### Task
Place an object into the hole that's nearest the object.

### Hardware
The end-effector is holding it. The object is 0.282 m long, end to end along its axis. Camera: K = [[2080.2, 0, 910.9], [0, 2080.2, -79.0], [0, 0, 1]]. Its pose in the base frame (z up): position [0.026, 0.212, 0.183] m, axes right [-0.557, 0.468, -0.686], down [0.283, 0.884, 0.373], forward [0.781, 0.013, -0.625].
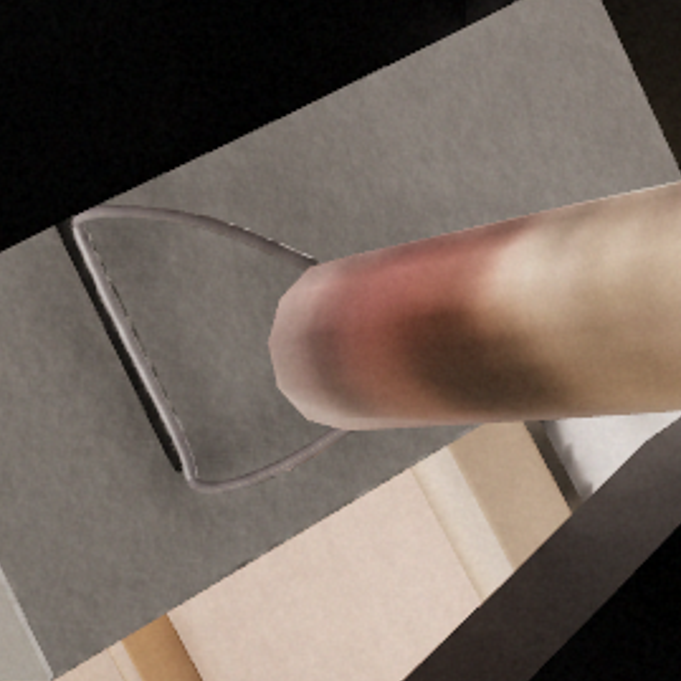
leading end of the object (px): (132, 356)
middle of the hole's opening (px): (119, 327)
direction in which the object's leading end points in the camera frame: [-0.66, 0.21, 0.72]
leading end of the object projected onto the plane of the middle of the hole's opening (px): (126, 358)
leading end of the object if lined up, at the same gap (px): (125, 324)
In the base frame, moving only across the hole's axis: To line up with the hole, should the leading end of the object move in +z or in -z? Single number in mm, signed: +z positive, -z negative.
-1.0
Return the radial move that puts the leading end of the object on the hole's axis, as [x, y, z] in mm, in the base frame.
[0.0, -3.6, -1.0]
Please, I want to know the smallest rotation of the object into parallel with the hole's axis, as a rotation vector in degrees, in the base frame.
[0, 5, 6]
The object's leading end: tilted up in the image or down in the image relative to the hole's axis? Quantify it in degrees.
up, 6 degrees
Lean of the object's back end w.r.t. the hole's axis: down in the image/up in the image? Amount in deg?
down, 6 degrees
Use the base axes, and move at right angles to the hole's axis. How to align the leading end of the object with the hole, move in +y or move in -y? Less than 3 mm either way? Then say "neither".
-y
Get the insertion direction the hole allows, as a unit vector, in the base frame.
[1.00, 0.00, 0.00]
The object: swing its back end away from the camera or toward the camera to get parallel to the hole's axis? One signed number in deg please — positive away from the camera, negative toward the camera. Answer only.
-5
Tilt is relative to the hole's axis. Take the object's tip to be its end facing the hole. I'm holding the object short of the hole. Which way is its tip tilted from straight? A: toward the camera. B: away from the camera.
A
